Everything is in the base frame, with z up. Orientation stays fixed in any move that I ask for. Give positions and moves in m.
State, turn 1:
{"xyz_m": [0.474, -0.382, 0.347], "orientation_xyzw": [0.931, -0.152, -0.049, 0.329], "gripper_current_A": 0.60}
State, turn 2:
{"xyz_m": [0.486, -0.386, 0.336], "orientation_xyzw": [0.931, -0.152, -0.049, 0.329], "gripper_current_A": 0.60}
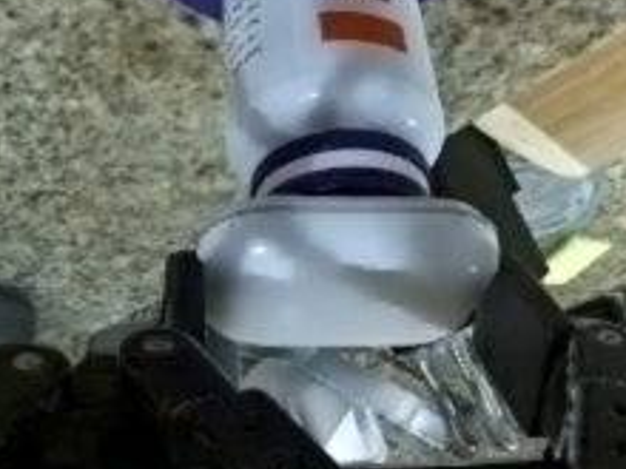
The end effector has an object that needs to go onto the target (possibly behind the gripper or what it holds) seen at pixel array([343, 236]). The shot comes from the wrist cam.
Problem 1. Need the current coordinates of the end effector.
[0.486, -0.386, 0.336]
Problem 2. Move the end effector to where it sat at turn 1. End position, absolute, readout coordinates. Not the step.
[0.474, -0.382, 0.347]
